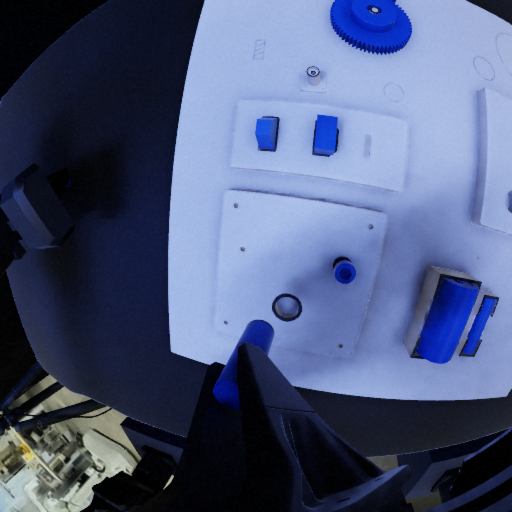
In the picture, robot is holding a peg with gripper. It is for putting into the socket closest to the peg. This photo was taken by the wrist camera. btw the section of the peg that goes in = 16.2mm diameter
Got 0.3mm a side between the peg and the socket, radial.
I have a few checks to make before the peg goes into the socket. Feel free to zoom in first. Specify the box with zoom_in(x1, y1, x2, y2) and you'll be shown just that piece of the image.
zoom_in(180, 210, 380, 410)
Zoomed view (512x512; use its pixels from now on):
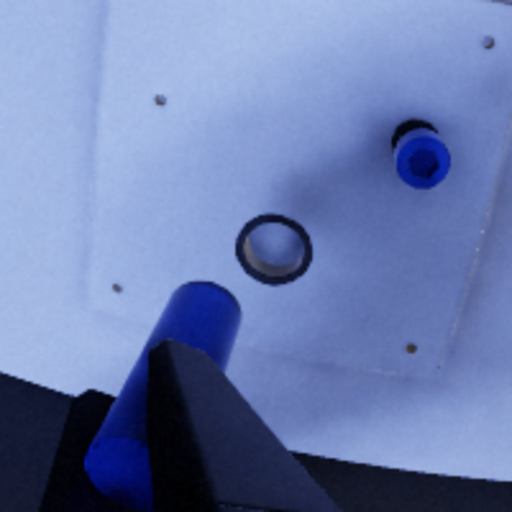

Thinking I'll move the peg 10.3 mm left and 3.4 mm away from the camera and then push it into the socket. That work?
No. That move goes the wrong way. Shift the peg 10.3 mm right and 3.4 mm away from the camera. Then push it straight in.

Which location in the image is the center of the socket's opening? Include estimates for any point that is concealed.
[274, 251]

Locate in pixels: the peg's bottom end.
[205, 311]

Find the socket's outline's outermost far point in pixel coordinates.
[264, 276]

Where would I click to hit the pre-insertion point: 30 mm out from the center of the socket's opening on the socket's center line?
[257, 303]

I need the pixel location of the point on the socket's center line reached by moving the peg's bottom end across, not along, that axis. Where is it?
[245, 341]

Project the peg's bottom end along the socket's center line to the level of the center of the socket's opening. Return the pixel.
[243, 227]
